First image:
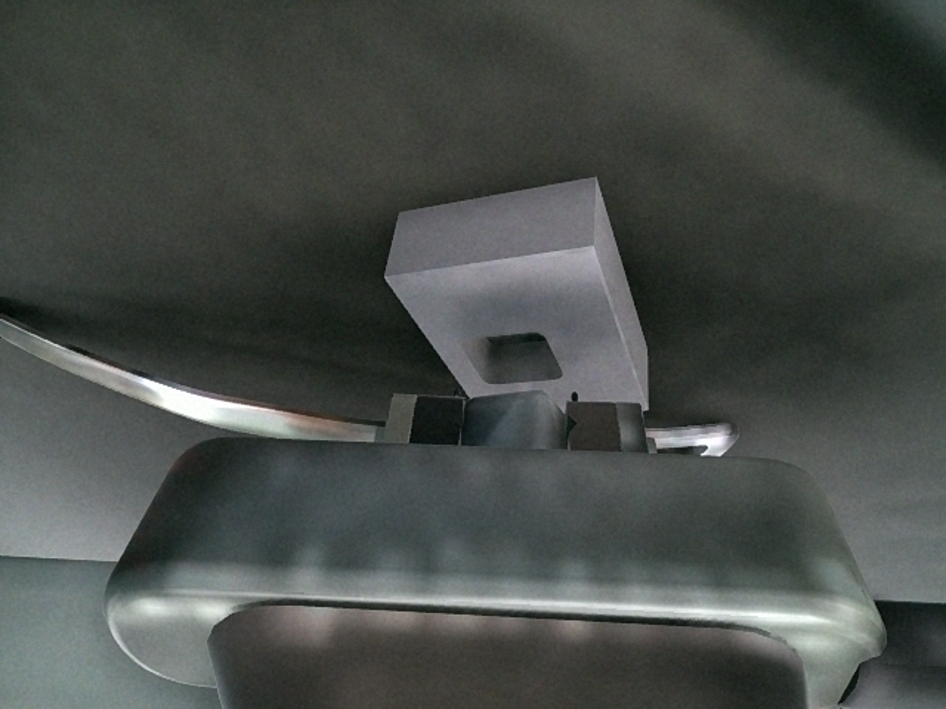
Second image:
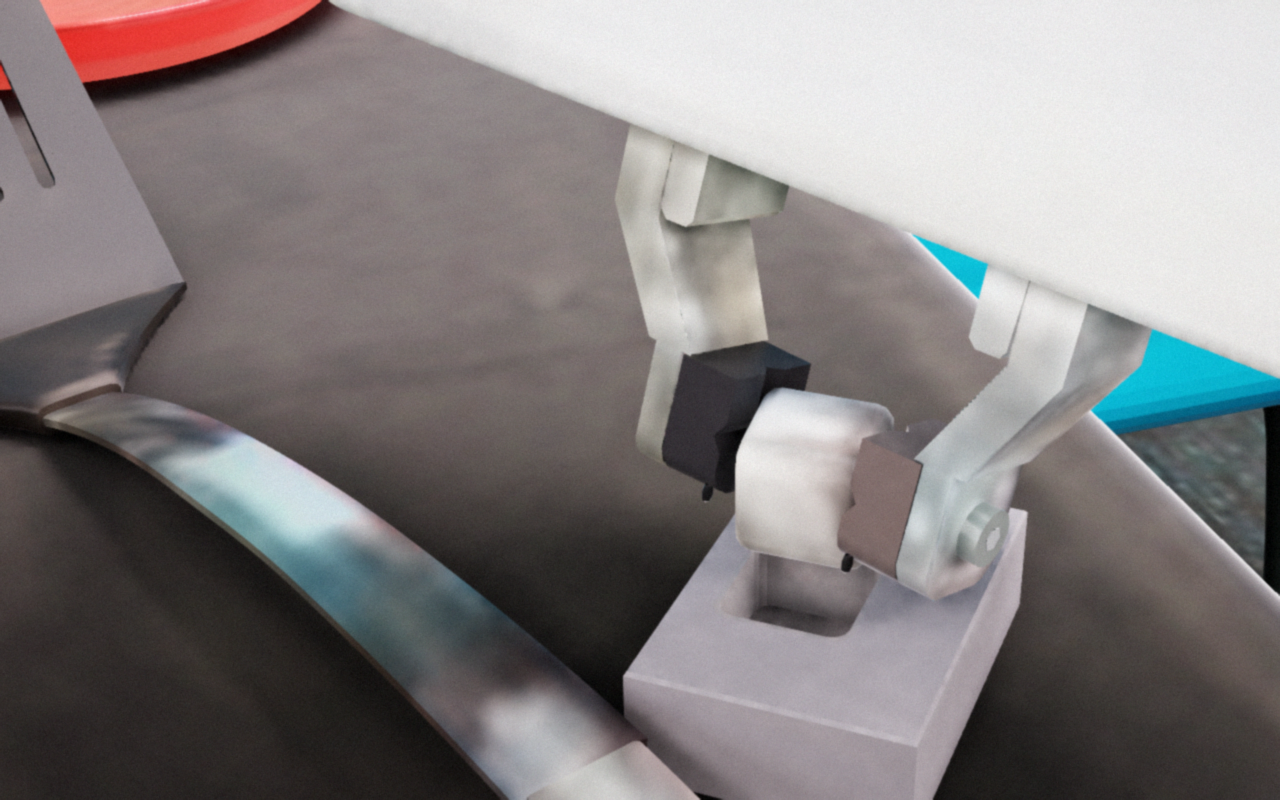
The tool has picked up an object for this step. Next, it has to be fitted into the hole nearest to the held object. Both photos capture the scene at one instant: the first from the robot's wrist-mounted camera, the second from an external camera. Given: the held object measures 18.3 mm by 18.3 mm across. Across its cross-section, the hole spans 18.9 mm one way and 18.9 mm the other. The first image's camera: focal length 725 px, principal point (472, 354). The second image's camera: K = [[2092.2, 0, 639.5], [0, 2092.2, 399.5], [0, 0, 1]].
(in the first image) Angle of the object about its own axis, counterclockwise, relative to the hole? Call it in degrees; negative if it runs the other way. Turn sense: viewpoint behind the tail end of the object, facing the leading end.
+4
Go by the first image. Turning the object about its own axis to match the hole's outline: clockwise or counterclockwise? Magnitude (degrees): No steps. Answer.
4 degrees clockwise
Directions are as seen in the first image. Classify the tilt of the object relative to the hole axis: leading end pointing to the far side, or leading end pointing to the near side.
Near side
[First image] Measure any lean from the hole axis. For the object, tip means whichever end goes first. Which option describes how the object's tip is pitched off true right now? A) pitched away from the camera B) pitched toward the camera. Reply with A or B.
B
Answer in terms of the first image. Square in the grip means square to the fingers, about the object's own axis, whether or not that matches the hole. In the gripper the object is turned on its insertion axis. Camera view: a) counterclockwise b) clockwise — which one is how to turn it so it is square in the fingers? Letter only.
b
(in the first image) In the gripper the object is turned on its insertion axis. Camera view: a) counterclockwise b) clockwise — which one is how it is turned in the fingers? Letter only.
a
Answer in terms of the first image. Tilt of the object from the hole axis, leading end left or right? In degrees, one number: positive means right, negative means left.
-3
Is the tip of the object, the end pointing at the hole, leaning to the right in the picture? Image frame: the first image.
No
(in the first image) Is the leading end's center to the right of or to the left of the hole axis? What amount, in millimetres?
2.1 mm right
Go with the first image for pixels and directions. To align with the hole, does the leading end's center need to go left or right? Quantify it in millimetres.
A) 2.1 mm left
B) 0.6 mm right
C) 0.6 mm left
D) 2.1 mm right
A
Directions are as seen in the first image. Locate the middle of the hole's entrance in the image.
(512, 360)
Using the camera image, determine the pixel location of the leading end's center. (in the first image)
(517, 405)
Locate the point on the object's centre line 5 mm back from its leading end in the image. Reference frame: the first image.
(517, 427)
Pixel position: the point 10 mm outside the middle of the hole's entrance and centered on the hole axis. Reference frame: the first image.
(508, 400)
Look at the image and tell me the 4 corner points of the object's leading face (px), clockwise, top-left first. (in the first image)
(462, 394), (544, 382), (570, 415), (494, 424)
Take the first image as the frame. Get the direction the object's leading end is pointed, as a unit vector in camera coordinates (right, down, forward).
[0.06, -0.88, 0.47]
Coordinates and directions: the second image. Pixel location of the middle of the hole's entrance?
(800, 589)
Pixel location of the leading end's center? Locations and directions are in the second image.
(813, 530)
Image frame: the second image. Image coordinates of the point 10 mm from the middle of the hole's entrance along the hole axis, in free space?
(801, 529)
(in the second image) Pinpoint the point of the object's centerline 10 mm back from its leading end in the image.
(814, 472)
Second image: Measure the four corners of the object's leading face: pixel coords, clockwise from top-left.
(768, 483), (890, 506), (861, 580), (733, 555)
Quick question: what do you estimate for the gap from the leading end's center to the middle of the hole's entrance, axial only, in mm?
10.8
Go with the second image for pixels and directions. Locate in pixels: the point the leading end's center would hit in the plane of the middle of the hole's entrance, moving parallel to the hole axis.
(811, 595)
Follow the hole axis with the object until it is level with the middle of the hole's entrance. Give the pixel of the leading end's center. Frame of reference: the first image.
(522, 361)
